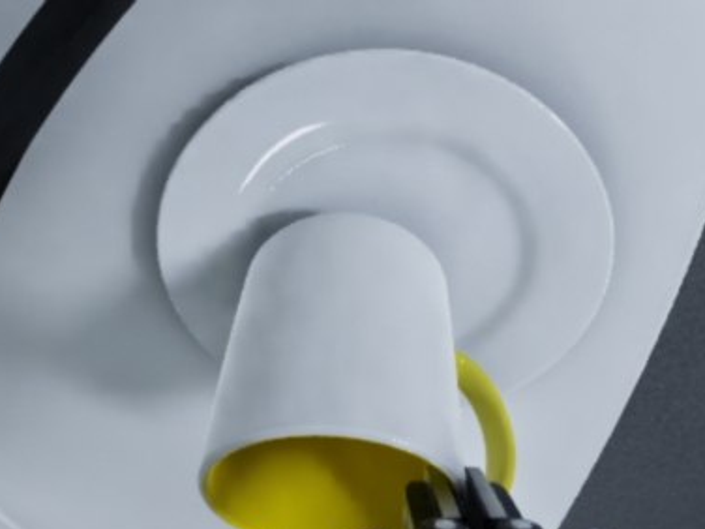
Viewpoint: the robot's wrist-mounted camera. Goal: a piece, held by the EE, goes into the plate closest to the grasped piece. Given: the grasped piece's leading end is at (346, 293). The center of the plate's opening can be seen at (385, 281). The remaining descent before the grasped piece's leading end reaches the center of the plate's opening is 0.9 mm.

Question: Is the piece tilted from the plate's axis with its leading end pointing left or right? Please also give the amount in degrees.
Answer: 0°
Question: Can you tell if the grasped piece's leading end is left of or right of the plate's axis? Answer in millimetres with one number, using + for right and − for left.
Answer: -15.5
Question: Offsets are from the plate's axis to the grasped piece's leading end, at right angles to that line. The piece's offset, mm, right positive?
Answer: -15.5 mm
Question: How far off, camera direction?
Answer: 6.9 mm too far from the camera.
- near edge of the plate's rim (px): (401, 64)
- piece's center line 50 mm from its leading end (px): (339, 387)
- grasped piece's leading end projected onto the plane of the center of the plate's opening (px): (346, 292)
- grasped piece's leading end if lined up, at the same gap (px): (385, 282)
